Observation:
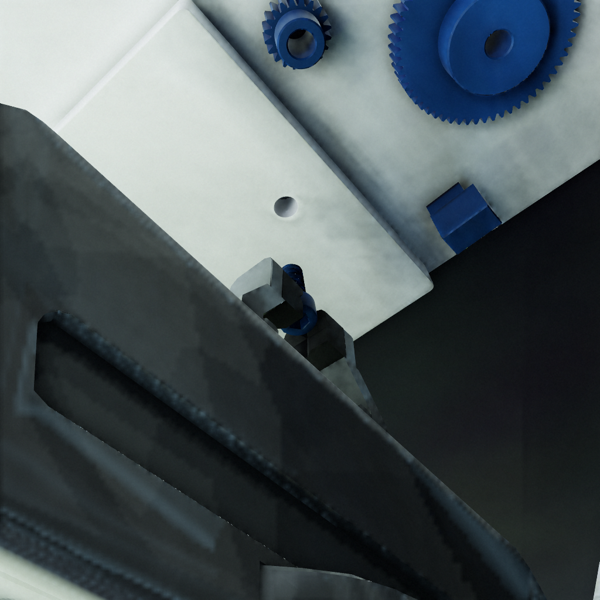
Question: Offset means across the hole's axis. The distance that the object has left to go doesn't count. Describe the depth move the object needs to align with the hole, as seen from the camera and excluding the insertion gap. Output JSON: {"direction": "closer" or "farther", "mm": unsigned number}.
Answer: {"direction": "closer", "mm": 8.3}
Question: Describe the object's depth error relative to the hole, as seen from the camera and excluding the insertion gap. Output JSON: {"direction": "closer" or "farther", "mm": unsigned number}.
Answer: {"direction": "farther", "mm": 8.3}
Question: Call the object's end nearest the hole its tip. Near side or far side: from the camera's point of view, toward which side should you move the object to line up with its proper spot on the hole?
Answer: Near side
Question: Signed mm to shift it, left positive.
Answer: -2.3 mm
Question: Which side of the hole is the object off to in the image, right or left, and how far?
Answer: Left, 2.3 mm
